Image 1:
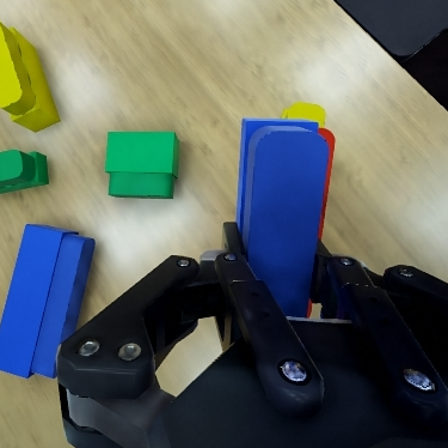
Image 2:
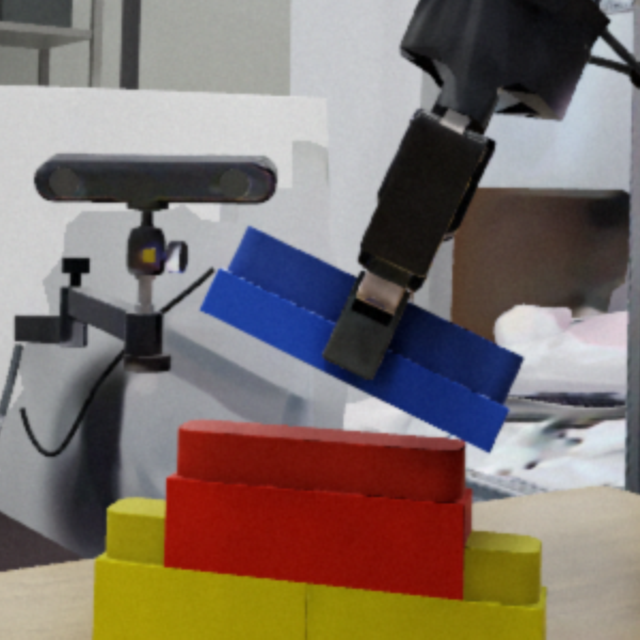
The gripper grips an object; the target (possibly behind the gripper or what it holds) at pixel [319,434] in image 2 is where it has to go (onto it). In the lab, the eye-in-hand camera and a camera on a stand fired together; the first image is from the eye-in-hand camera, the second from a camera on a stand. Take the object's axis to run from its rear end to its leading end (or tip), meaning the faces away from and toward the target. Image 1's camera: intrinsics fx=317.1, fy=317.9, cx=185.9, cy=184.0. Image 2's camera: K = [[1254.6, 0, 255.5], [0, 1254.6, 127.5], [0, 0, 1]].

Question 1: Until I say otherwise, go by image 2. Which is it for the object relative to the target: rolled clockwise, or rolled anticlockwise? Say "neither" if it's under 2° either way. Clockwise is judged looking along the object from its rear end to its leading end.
anticlockwise
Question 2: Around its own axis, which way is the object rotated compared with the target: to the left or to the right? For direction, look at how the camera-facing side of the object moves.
right
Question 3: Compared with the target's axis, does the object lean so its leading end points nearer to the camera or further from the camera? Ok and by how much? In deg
3.2° nearer
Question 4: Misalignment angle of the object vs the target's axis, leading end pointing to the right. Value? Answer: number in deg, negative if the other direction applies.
-24.0
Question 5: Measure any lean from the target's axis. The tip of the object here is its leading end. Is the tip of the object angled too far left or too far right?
Too far left
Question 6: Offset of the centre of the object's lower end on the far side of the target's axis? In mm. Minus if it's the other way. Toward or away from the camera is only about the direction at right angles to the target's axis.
-25.6
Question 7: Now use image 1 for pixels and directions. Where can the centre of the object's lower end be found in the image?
(263, 237)
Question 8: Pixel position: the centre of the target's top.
(300, 220)
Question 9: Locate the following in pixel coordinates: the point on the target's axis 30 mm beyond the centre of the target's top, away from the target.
(312, 218)
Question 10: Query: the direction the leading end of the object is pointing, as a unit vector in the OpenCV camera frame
[0.07, -0.27, 0.96]
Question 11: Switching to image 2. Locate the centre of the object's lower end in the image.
(343, 378)
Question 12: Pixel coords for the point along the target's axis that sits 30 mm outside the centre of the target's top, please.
(321, 363)
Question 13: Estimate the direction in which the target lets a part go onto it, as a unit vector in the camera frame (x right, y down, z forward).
[-0.02, 1.00, -0.05]
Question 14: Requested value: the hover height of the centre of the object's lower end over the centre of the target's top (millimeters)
27.7
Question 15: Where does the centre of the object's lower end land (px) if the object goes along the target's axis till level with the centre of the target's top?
(341, 446)
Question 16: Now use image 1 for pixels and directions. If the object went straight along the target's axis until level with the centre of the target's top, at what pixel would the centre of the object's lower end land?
(259, 236)
